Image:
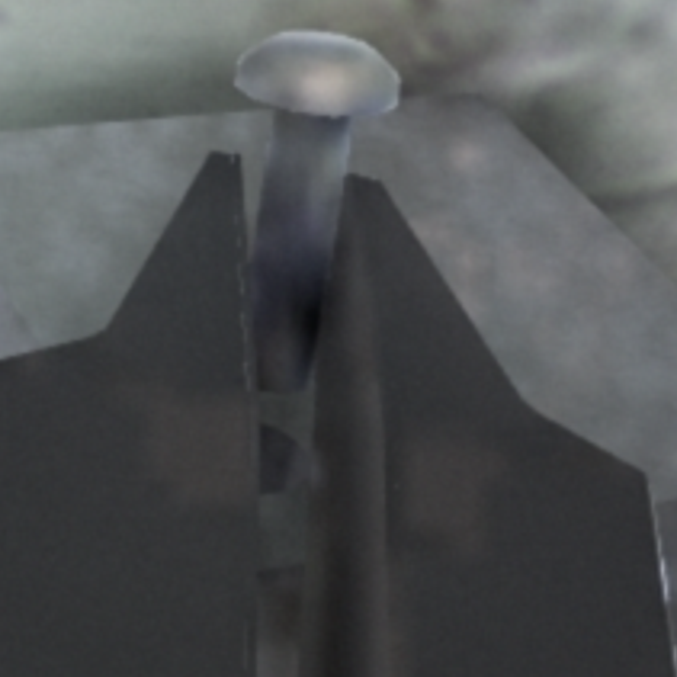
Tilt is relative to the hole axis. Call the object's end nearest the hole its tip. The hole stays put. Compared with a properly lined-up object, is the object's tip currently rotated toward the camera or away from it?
The tip is rotated 9° toward the camera.
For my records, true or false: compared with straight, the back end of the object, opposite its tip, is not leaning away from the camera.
False
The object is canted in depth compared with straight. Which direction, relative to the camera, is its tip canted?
Toward the camera
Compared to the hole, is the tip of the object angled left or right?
Right.
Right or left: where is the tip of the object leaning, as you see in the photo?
right
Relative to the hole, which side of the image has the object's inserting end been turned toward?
Right
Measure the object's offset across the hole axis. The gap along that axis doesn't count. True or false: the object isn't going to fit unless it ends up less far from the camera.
True
